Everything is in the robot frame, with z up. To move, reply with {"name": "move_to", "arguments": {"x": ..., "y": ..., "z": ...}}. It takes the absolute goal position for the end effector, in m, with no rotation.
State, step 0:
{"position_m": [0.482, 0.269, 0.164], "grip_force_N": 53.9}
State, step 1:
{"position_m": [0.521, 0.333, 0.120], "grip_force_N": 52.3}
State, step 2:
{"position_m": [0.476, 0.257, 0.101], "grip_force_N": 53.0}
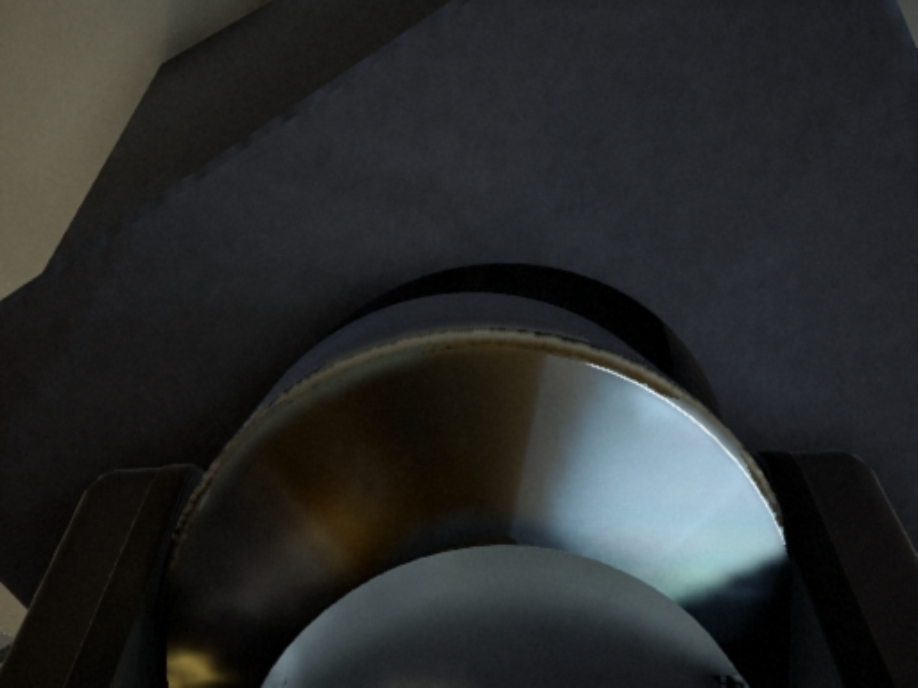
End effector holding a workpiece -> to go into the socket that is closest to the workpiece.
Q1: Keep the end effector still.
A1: {"name": "move_to", "arguments": {"x": 0.476, "y": 0.257, "z": 0.101}}

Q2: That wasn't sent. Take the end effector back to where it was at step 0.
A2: {"name": "move_to", "arguments": {"x": 0.482, "y": 0.269, "z": 0.164}}
